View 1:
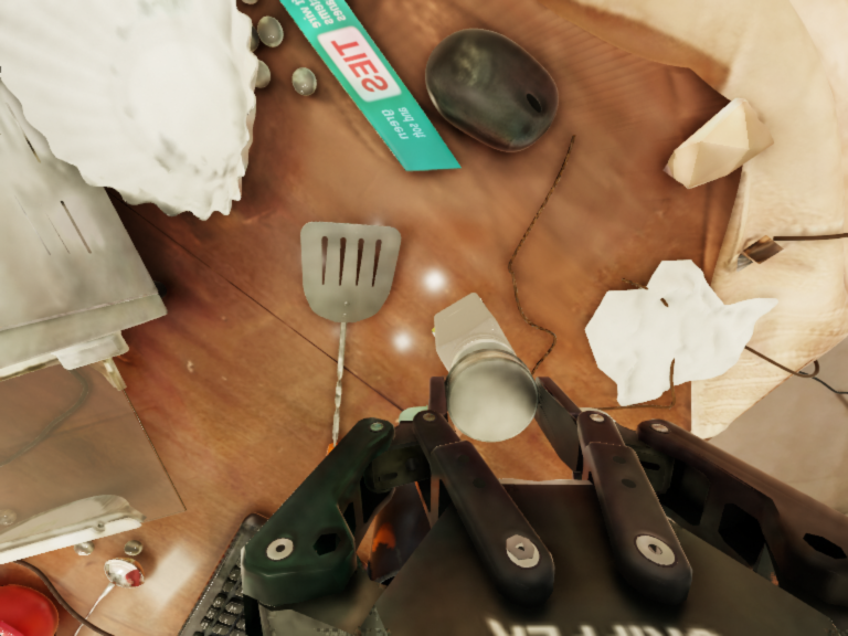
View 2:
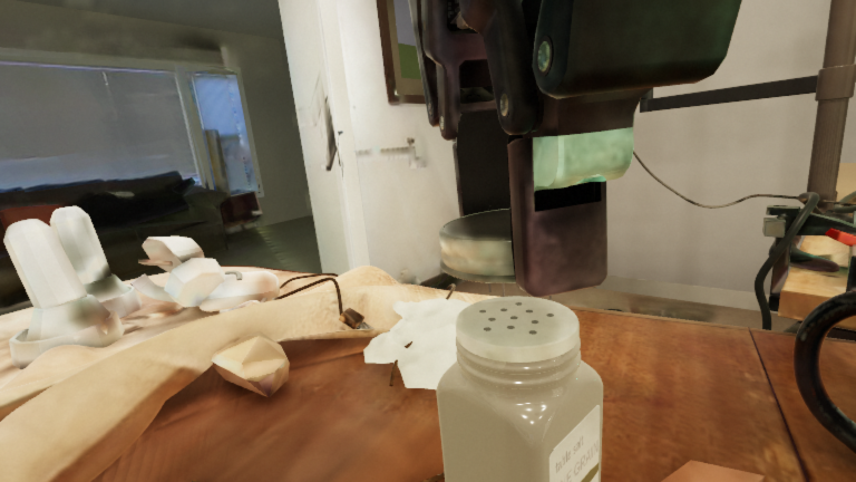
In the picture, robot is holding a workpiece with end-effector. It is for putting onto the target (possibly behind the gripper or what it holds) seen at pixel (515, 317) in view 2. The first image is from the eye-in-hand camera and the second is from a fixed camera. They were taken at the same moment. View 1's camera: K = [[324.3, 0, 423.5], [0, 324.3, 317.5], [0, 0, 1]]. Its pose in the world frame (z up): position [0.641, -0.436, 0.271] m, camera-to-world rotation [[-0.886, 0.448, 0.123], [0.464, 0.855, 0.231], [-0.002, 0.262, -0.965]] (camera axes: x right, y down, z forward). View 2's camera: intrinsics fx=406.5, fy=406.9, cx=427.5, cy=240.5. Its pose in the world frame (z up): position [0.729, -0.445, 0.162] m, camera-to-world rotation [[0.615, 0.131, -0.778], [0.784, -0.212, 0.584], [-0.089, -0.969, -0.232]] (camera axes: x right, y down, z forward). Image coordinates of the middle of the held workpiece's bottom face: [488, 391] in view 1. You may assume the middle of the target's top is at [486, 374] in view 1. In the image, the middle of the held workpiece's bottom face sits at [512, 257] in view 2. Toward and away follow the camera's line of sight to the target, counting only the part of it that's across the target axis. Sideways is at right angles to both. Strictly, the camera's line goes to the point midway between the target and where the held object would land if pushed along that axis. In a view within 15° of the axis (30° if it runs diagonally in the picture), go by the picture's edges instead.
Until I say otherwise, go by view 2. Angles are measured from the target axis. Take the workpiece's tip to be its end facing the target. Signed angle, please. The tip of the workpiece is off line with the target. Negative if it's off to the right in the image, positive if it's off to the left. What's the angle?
-2°
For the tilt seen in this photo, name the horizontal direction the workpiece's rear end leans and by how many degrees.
Left, 2°
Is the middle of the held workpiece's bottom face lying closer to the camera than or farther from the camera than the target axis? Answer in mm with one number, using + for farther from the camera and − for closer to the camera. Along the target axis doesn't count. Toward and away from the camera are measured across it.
-3.1
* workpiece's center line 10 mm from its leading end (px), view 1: [492, 400]
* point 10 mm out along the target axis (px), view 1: [489, 382]
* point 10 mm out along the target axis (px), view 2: [513, 288]
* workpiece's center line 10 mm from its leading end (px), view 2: [509, 225]
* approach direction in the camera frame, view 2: [0.09, 0.97, 0.23]
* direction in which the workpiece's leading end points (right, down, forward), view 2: [0.13, 0.96, 0.25]
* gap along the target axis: 21.2 mm
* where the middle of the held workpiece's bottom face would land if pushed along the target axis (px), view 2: [515, 321]
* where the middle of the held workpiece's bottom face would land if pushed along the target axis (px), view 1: [481, 372]
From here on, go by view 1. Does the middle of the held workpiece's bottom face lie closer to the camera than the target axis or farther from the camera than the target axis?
closer
